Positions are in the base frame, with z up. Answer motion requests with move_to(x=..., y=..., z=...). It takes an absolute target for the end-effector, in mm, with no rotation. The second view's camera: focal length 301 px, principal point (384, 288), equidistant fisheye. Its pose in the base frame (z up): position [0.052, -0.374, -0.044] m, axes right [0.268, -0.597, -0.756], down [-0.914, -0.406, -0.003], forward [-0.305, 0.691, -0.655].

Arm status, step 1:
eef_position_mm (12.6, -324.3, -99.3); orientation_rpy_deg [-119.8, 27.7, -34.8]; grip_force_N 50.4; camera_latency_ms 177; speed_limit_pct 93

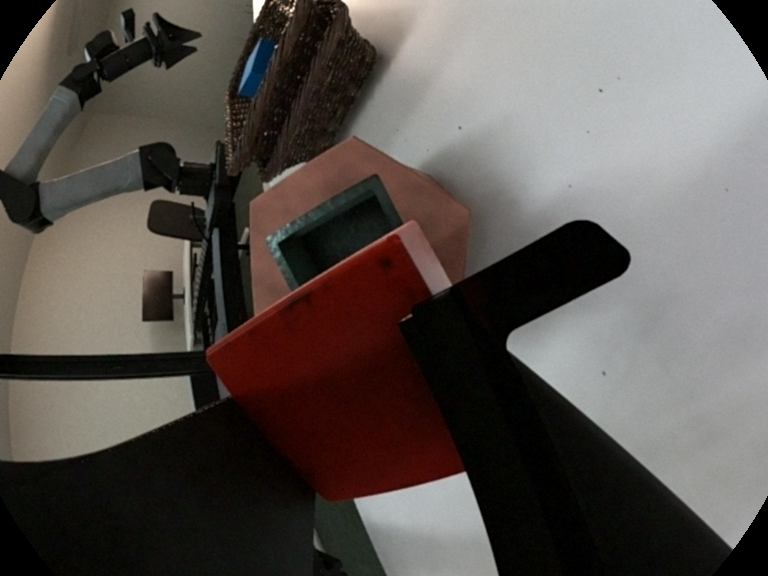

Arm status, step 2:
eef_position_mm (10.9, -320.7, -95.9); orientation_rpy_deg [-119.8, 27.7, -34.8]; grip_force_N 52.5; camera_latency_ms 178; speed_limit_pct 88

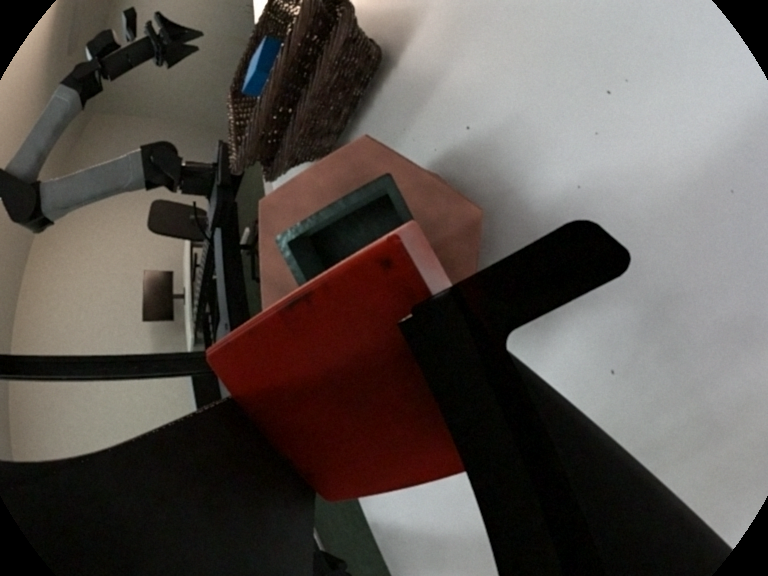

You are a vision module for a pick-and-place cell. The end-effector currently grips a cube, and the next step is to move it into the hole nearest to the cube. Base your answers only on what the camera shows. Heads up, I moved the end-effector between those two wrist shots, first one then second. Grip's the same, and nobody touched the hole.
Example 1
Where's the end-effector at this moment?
(10.9, -320.7, -95.9)

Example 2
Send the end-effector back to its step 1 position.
move_to(x=12.6, y=-324.3, z=-99.3)

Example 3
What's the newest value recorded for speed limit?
88%
